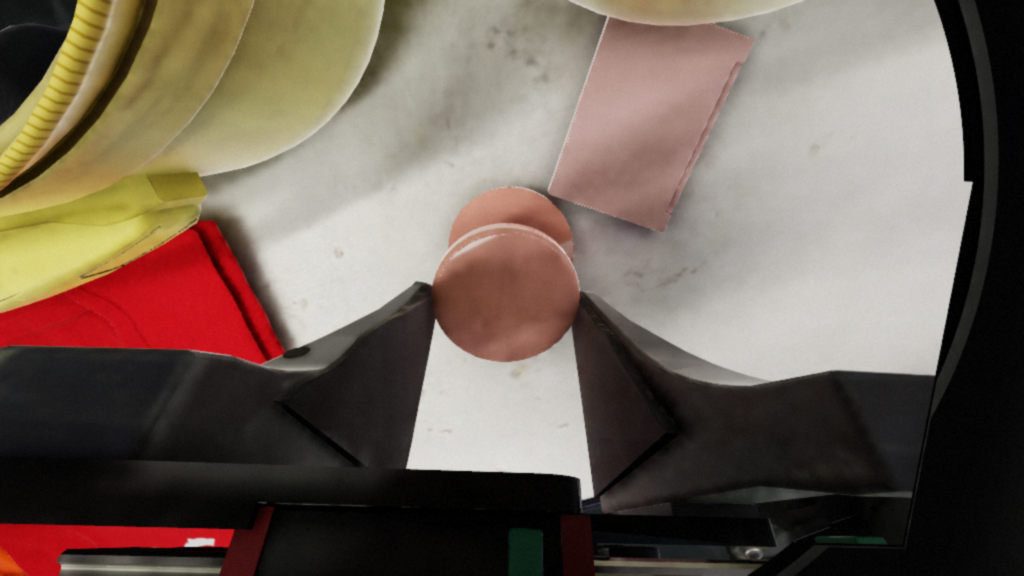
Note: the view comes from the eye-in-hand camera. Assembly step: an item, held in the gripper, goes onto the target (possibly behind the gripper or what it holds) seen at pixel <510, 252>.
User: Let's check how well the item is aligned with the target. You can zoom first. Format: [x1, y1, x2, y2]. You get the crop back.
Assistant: [330, 130, 650, 450]
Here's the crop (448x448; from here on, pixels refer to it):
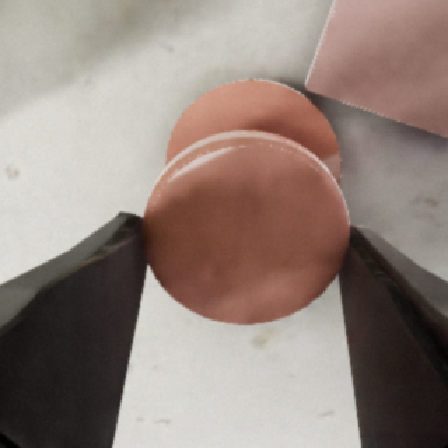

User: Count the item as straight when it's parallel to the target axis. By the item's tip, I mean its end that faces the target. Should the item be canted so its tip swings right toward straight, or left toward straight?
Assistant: Right

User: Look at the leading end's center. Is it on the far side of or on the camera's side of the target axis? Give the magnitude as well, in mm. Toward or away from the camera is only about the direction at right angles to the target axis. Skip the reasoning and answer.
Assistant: far side, 9.8 mm

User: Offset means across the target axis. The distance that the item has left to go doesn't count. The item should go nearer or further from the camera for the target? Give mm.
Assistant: Nearer, 9.8 mm.
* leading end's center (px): [246, 227]
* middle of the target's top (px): [252, 170]
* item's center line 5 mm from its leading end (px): [246, 235]
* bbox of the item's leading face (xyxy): [146, 130, 345, 311]
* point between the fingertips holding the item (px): [246, 214]
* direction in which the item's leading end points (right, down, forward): [-0.04, -0.41, 0.91]
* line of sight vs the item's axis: 25 deg
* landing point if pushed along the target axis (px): [252, 200]
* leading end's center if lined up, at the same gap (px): [246, 194]
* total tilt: 7 deg
